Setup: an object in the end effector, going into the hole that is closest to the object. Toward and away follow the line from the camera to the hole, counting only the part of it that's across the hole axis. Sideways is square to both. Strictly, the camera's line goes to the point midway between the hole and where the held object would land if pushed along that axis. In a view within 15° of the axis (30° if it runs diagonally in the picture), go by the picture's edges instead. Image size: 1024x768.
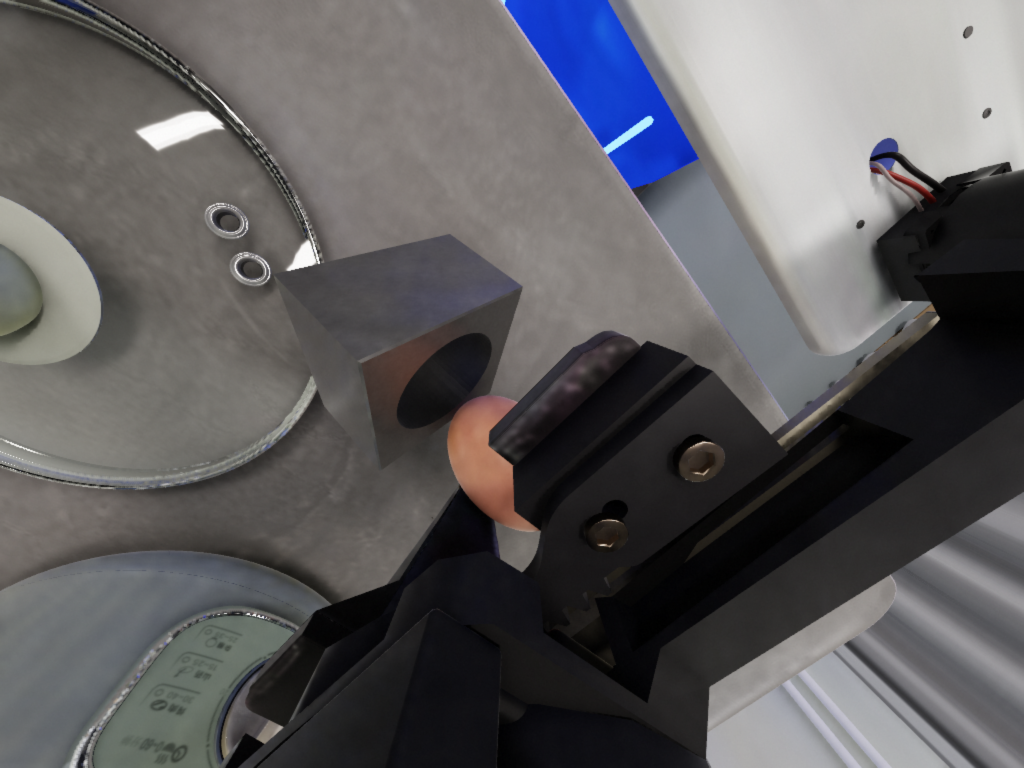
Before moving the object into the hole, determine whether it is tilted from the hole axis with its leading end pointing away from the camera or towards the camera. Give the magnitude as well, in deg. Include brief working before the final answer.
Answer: If it were straight, the object would be seen about 70° from end-on
It's seen about 66° from end-on
Its back end leans 70 - 66 = 4° towards the camera, so its leading end points away from the camera
Final answer: 4° away
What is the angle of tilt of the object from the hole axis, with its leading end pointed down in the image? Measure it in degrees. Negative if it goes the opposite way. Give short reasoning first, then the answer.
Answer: Leading end at (466, 406)
10 mm back along its center line: (479, 422)
If it were straight, that would be at (481, 421)
The difference has a component of 3.0 px down in the image
At about 2.31 px/mm, that's 3.0 / 2.31 = 1.3 mm
Its back end leans asin(1.3 / 10) = 7° that way, so its leading end points up in the image
Final answer: -7
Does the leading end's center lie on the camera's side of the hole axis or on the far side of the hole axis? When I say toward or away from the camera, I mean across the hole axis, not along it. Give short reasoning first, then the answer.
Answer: Leading end at (466, 406), hole at (449, 383)
Gap along the axis ≈ 1.0 mm
Pushed straight in, it lands at (464, 405)
Its miss has a component of 26.4 px away from the camera
Scale that way ≈ 0.95 px/mm
Offset = 26.4 / 0.95 = 27.8 mm
Final answer: Far side
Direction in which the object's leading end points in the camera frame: [-0.62, -0.69, 0.37]
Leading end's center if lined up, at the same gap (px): (450, 384)
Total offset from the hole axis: 28.0 mm
